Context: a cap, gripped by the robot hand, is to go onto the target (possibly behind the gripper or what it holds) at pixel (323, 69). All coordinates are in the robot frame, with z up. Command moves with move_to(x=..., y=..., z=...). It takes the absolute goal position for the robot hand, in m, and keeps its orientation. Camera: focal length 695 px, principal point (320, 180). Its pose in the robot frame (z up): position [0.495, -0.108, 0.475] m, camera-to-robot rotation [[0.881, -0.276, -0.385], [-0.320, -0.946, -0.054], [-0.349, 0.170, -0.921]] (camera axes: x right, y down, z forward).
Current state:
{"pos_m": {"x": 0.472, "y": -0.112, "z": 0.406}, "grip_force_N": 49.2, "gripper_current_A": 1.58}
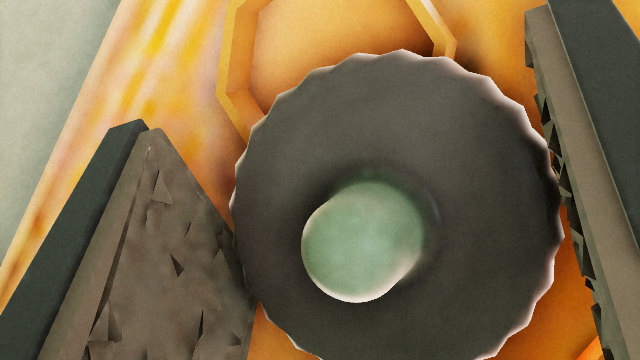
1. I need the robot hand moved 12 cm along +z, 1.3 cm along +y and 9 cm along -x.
move_to(x=0.382, y=-0.099, z=0.526)

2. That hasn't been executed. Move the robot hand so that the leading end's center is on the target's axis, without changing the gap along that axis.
move_to(x=0.467, y=-0.094, z=0.406)
